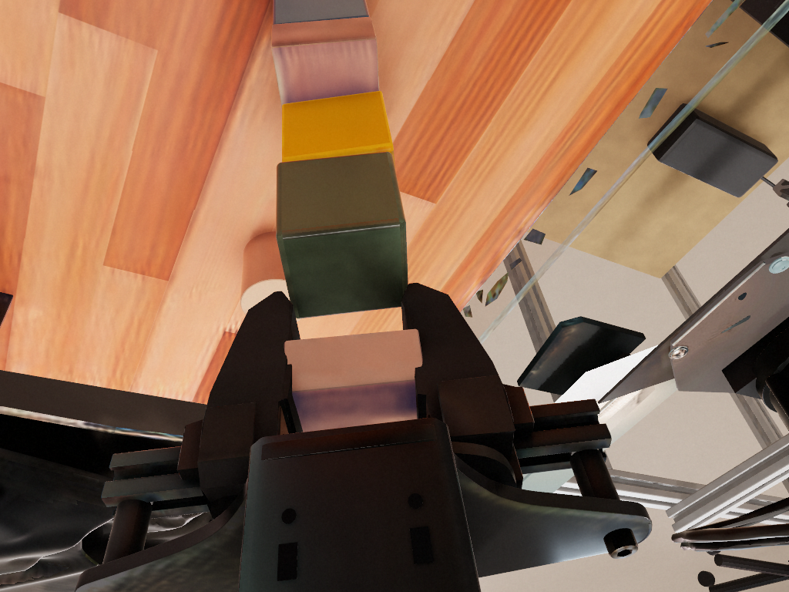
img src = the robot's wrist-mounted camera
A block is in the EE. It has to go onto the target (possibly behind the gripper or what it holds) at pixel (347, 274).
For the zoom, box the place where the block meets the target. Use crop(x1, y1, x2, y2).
crop(170, 230, 460, 520)
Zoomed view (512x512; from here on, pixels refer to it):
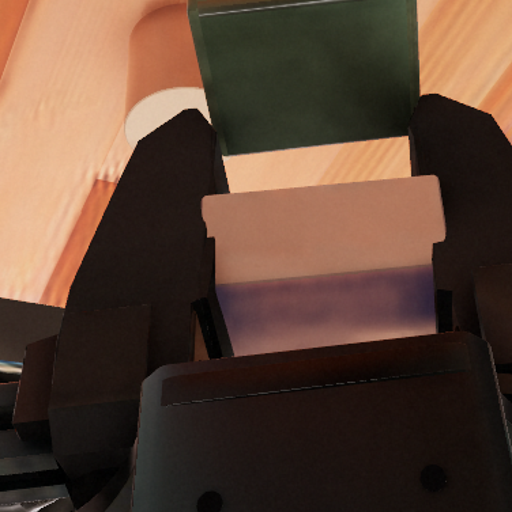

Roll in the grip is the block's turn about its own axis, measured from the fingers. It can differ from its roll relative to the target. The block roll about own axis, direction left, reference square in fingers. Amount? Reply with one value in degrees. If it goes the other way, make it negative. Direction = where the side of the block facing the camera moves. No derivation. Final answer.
-1

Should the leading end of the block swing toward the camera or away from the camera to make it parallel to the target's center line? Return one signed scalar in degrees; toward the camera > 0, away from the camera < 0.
1

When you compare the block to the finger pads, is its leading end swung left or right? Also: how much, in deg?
0 deg

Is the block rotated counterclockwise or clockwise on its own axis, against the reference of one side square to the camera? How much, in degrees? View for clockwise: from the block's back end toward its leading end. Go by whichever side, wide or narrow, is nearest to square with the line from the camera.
counterclockwise, 1 deg

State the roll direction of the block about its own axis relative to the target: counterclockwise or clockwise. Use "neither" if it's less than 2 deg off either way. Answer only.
neither

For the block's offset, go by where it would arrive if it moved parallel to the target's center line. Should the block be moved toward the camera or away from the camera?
toward the camera

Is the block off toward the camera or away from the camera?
away from the camera
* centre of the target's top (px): (312, 79)
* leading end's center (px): (327, 251)
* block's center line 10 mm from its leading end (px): (331, 313)
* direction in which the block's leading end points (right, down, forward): [-0.10, -0.71, 0.69]

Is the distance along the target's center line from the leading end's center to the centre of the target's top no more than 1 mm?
no
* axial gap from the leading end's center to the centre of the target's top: 19 mm
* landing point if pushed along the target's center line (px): (316, 149)
